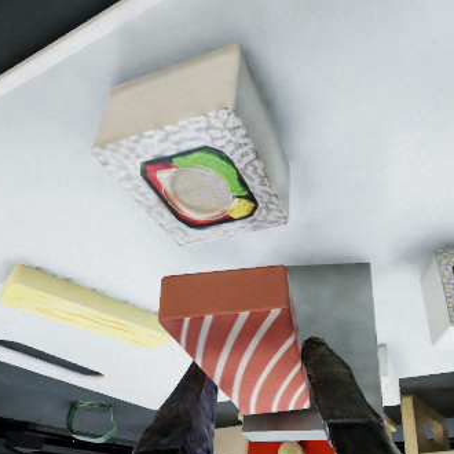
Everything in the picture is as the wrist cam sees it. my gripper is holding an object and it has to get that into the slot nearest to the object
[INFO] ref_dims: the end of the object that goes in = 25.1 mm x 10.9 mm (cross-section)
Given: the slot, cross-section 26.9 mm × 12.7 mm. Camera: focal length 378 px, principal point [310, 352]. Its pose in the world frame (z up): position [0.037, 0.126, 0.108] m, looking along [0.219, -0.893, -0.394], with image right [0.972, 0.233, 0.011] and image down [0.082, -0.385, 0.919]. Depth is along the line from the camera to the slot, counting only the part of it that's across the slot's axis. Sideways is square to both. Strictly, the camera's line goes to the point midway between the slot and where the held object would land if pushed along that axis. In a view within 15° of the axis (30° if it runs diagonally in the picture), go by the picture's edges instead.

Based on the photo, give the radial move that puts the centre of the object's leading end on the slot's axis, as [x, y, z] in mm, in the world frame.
[8.9, 2.7, -0.8]

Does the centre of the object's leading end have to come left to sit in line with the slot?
No

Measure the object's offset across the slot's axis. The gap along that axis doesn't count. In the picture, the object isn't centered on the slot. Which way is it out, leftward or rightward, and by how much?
Leftward, 8.9 mm

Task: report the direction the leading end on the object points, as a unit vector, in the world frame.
[0.28, -0.96, -0.01]

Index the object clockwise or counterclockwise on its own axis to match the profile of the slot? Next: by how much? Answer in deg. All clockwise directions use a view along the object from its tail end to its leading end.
Clockwise, 5°

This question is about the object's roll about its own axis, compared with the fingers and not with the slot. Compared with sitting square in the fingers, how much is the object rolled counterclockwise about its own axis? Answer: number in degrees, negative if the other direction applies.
0

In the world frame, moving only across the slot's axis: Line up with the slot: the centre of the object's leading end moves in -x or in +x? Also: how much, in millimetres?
+x, 8.9 mm

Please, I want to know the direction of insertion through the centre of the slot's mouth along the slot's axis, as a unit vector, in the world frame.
[0.29, -0.96, 0.00]
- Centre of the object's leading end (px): [276, 398]
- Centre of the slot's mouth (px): [301, 396]
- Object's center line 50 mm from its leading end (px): [250, 344]
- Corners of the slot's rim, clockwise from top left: [266, 382], [336, 380], [337, 412], [265, 414]
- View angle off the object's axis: 18°
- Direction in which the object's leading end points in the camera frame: [0.05, 0.39, 0.92]
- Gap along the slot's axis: 2.1 mm
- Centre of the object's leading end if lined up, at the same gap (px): [300, 395]
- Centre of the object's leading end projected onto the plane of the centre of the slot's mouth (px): [277, 399]
